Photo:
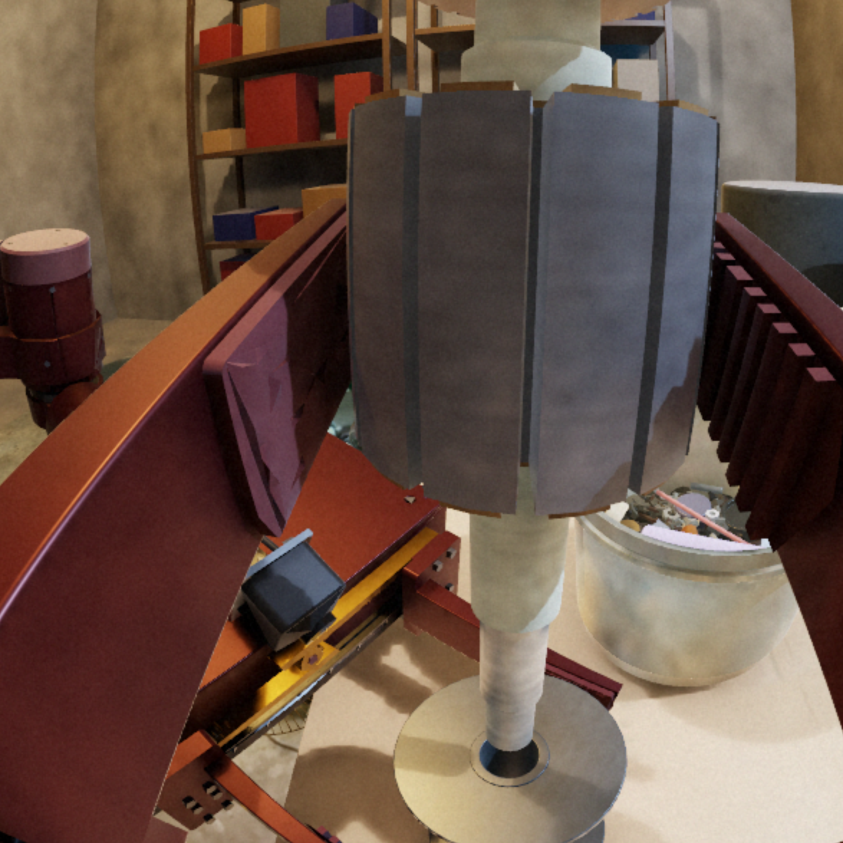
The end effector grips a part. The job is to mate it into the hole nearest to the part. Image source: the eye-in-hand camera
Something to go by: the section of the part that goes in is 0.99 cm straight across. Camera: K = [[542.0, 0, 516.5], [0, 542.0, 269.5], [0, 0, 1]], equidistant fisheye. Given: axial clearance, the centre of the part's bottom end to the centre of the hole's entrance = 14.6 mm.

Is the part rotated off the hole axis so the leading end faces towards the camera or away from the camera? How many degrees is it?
Towards, 3°
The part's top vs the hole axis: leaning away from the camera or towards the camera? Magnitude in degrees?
Away, 3°
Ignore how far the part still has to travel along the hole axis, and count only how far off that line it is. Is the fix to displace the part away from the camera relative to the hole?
Yes
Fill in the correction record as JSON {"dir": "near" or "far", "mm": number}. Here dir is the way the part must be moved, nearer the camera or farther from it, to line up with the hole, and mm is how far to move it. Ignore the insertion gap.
{"dir": "far", "mm": 2}
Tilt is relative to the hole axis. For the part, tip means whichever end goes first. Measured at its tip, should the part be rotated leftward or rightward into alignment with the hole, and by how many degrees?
Rightward, 4°
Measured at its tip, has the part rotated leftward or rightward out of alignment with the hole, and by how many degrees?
Leftward, 4°
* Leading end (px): [509, 735]
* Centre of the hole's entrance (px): [509, 754]
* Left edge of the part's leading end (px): [485, 736]
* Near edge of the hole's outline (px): [511, 777]
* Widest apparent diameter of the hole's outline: 59 px
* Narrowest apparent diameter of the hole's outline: 46 px
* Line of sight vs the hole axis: 26°
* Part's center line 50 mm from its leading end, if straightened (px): [497, 592]
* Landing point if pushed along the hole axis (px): [511, 761]
